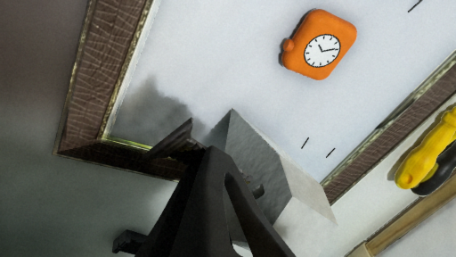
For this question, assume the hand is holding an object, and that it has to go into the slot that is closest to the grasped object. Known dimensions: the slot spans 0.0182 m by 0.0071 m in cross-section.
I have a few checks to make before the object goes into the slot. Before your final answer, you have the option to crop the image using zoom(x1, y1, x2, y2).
zoom(160, 117, 300, 257)
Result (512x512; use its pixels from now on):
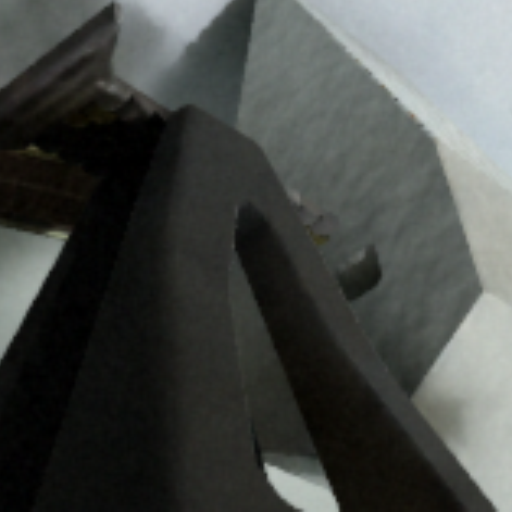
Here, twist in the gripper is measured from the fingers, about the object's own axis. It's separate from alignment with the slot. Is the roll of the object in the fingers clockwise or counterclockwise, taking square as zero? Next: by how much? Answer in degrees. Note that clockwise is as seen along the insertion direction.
1.4° counterclockwise
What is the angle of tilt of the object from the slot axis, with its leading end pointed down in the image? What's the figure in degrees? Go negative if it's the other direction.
-1.3
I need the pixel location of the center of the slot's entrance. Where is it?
[331, 291]
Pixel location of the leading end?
[313, 246]
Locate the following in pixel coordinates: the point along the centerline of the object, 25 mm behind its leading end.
[193, 179]
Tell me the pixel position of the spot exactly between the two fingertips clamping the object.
[179, 159]
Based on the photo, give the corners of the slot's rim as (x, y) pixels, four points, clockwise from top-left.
[283, 301], [374, 242], [384, 281], [290, 340]
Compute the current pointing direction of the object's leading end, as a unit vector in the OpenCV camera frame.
[0.67, 0.46, 0.58]
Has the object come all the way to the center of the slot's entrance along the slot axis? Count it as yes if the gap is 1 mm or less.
No
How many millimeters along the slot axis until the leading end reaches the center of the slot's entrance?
7.5 mm
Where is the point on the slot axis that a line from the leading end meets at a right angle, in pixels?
[299, 273]
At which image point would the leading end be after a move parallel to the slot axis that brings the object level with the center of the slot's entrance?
[345, 266]
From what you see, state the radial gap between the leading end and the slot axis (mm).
4.3
